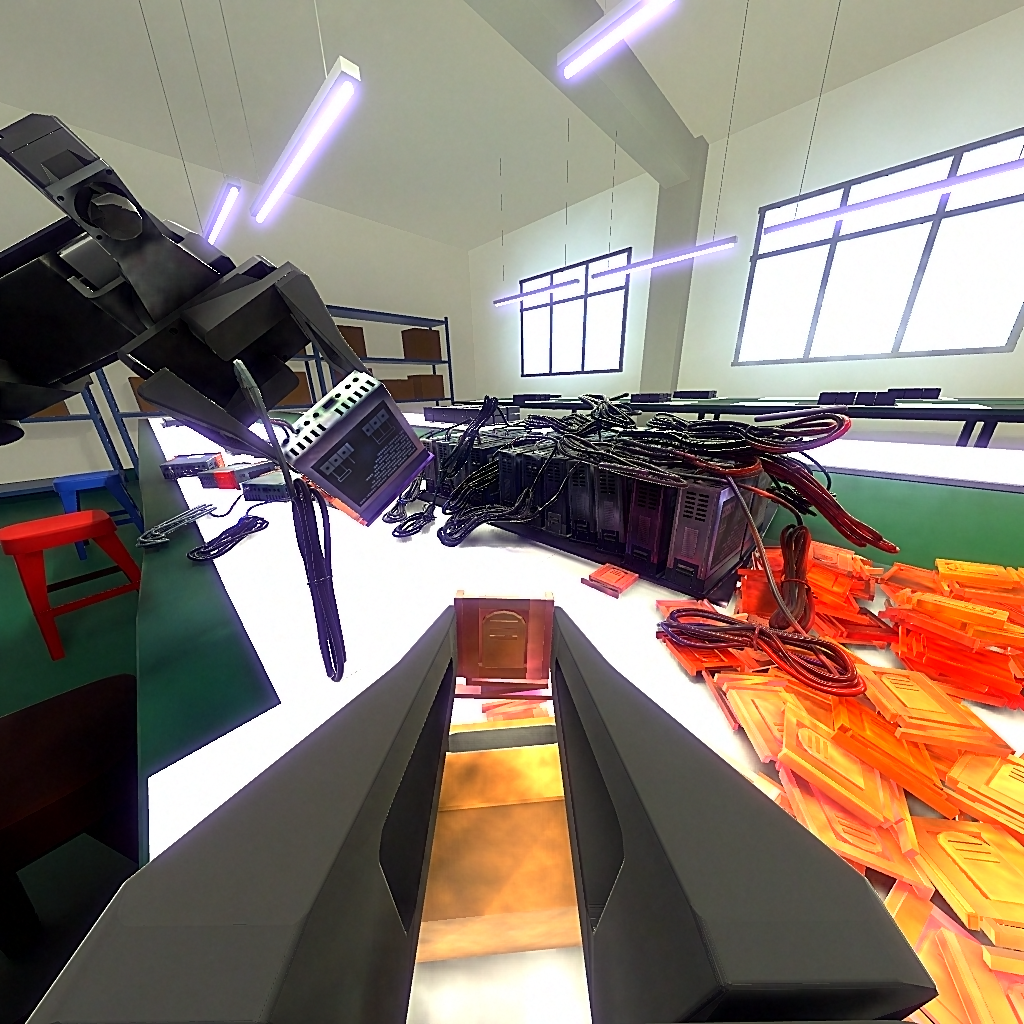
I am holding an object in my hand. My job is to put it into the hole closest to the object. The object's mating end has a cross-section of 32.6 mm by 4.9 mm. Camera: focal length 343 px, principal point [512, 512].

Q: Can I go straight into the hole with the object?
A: No. Swing the object's tail end 4° to the left and 14° further from the camera, pivoting on its leading end. Twist it 2° anticlockwise, as seen from its tail end. Then slide it straight in.
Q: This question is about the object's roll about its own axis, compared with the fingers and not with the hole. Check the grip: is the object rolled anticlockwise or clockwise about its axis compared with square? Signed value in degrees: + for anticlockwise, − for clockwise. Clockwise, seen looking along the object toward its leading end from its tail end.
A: -1
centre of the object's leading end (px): [502, 694]
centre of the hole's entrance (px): [503, 738]
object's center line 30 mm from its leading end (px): [504, 612]
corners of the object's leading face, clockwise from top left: [452, 688], [552, 690], [553, 700], [450, 698]
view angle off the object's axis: 45°
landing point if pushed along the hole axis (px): [504, 738]
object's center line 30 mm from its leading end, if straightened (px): [496, 602]
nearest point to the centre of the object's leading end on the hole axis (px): [500, 694]
